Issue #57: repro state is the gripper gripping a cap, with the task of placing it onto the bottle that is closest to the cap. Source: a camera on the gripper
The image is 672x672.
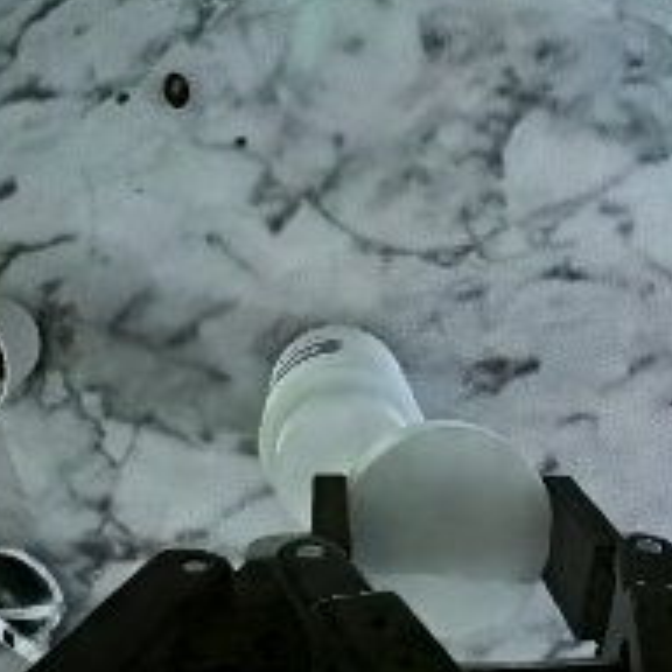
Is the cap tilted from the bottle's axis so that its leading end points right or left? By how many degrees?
Left, 3°
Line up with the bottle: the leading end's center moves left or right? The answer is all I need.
Left
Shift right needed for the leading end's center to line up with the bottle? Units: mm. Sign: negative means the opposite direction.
-19.7
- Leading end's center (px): (438,521)
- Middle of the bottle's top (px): (346,473)
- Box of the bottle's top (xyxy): [274, 404, 418, 538]
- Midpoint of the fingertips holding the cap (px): (438,513)
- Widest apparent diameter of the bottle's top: 145 px
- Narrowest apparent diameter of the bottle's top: 133 px
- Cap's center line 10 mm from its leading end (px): (446,532)
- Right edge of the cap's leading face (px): (535,494)
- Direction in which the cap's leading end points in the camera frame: [0.03, -0.09, 1.00]
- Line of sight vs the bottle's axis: 21°
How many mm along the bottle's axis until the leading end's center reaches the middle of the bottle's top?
Can't tell exactly at this size: probably 35 to 57 mm. A closer look would help.
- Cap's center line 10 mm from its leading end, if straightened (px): (445,540)
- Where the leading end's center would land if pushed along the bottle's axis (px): (414,456)
